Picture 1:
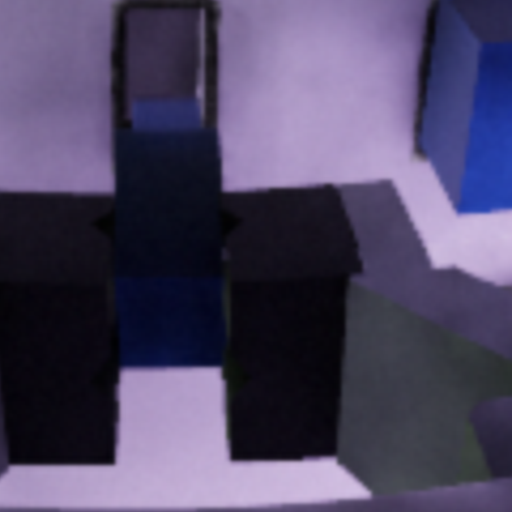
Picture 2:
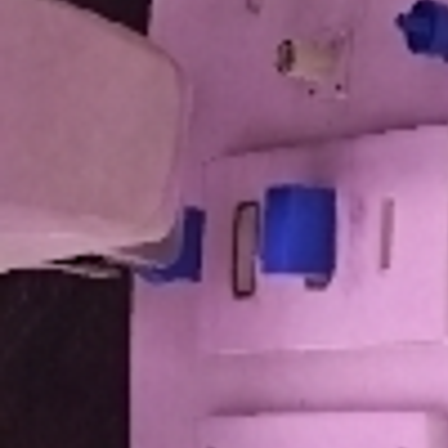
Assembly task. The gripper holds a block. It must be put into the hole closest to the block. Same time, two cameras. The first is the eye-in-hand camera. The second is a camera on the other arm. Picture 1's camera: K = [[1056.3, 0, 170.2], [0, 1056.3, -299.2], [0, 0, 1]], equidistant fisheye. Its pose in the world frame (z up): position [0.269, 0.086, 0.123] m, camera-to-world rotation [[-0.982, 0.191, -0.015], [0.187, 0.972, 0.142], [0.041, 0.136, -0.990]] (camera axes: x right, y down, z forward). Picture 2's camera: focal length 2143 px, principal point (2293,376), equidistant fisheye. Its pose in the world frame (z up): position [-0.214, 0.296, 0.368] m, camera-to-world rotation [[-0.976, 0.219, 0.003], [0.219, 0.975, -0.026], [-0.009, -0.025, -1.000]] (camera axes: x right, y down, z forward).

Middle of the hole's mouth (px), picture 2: (244,249)

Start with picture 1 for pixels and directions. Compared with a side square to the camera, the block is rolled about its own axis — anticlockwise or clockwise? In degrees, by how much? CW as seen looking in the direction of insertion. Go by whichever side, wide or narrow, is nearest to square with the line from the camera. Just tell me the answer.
0 deg
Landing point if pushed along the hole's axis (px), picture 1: (163,94)
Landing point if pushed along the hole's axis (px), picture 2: (244,251)
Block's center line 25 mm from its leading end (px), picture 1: (174,320)

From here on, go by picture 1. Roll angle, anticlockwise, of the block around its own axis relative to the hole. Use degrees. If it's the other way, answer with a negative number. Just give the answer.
3
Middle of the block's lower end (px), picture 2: (197,247)
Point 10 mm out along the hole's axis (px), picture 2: (216,246)

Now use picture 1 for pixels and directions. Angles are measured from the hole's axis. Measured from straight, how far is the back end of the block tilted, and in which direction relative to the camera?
4°, toward the camera
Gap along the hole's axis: 16 mm

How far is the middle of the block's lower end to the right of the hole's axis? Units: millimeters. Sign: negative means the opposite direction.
0
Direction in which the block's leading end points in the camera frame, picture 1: [-0.02, -0.07, 1.00]
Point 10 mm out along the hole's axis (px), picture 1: (168,135)
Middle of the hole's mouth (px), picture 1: (165,90)
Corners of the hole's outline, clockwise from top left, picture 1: (125,9), (206,8), (202,165), (125,165)
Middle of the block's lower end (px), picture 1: (169,172)

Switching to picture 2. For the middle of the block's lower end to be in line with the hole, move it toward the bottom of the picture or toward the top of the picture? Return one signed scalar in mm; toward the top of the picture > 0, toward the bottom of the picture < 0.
0
